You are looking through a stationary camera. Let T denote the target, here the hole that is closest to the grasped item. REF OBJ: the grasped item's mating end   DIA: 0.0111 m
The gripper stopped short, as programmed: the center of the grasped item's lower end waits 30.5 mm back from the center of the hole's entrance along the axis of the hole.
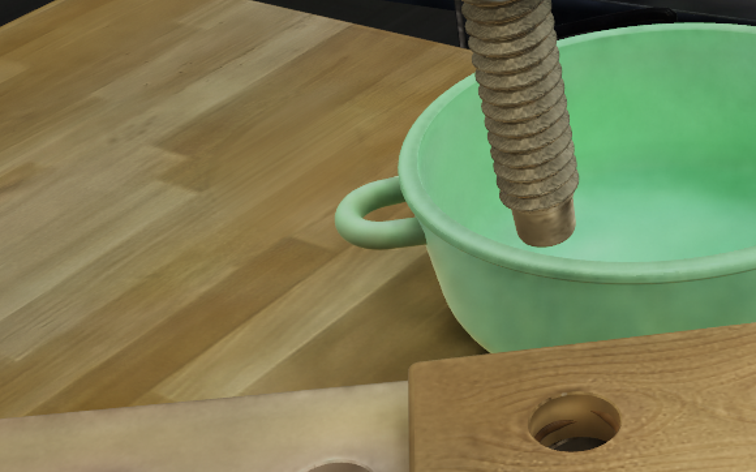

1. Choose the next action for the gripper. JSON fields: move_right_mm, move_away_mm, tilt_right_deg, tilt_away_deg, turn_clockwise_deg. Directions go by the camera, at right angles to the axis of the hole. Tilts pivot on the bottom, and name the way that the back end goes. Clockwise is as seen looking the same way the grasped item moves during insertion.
{"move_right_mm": 1.1, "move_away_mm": -5.2, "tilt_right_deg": 3, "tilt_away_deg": 4, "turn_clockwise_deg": 0}
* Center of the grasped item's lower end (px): (547, 231)
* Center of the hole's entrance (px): (574, 421)
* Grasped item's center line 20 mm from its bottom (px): (525, 112)
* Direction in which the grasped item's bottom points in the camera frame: [0.21, 0.78, 0.59]
